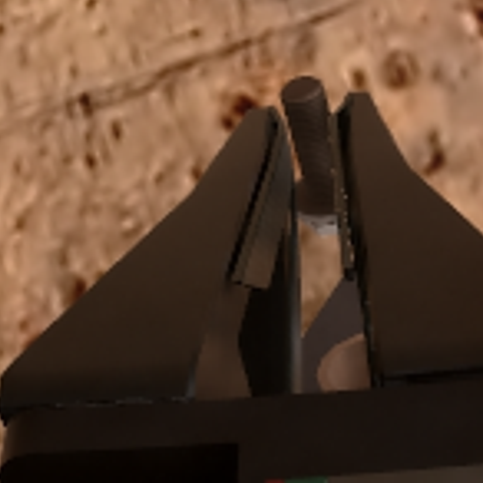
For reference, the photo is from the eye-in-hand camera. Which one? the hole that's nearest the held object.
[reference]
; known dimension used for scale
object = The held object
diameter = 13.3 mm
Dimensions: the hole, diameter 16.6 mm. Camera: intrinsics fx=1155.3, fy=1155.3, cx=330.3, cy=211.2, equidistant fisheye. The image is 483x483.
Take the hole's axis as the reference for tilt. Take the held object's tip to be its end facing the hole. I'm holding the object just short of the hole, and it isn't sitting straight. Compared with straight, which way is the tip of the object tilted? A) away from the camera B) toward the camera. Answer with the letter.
A

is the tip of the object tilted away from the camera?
yes

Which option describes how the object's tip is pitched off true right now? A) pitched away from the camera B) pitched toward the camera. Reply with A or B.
A
